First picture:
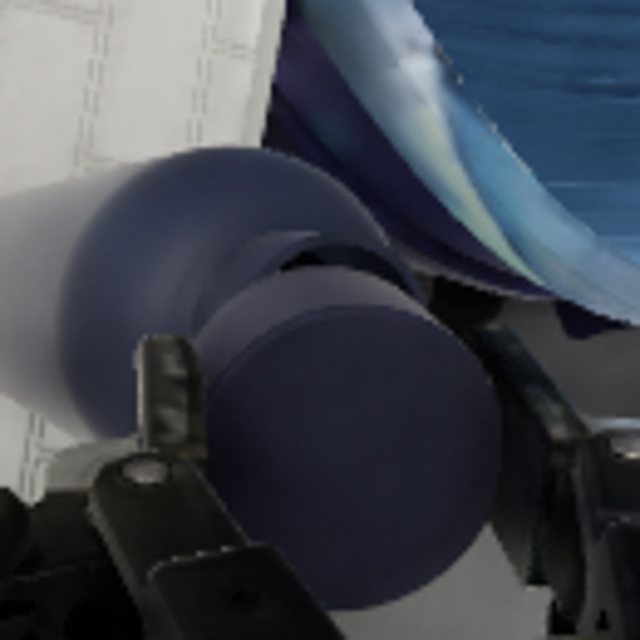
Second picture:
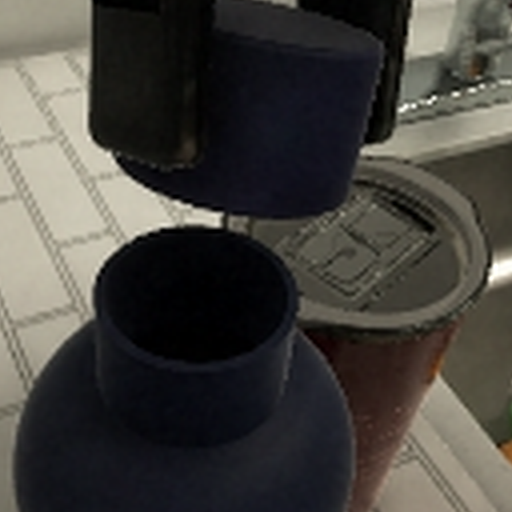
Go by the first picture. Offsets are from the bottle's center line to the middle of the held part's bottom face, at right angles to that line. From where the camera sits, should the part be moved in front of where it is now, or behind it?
behind
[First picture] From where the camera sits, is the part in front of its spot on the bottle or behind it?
in front
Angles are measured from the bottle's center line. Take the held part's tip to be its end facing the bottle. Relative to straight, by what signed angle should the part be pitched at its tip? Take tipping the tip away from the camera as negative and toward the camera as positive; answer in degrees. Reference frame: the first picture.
+13°
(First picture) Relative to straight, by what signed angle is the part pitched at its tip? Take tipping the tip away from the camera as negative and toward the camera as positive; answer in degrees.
-13°
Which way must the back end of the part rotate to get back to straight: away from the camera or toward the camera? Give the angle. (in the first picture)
Away from the camera, 13°
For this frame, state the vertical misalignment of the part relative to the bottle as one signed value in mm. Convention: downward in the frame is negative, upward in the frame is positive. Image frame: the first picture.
-10.4 mm
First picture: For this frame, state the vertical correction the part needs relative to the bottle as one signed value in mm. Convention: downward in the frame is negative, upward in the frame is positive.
+10.4 mm
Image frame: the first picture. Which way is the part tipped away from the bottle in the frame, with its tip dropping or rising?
rising
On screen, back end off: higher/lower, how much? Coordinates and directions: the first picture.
Lower, 13°
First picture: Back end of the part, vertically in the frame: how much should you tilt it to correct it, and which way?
13°, up
